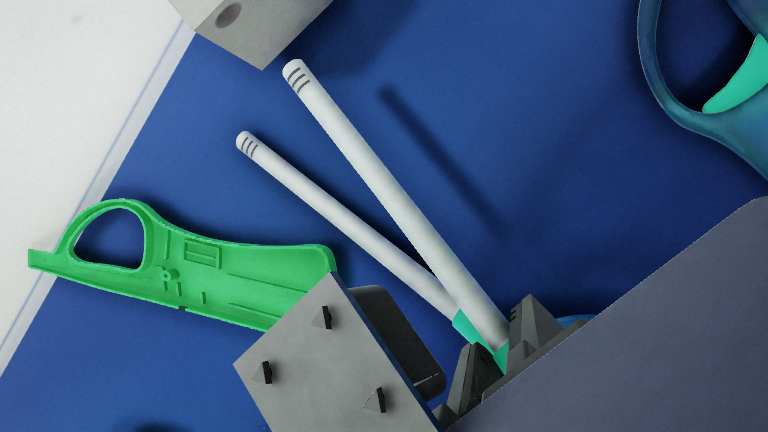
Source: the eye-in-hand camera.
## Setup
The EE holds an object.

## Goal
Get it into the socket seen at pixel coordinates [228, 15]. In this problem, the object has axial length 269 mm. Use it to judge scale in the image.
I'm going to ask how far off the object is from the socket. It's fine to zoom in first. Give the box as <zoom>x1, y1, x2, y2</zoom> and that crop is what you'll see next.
<zoom>190, 0, 390, 200</zoom>
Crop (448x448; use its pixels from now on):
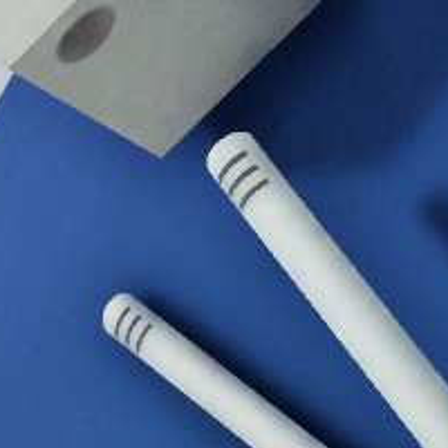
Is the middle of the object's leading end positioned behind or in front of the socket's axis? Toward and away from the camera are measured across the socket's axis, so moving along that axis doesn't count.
Behind
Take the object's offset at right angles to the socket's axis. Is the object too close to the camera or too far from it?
Too far
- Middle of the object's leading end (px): (225, 147)
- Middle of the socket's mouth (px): (87, 34)
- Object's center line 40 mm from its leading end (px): (397, 354)
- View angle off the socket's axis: 58°
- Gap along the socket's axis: 19.5 mm
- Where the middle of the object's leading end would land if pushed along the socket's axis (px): (144, 51)
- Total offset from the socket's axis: 13.5 mm
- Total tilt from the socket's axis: 1°
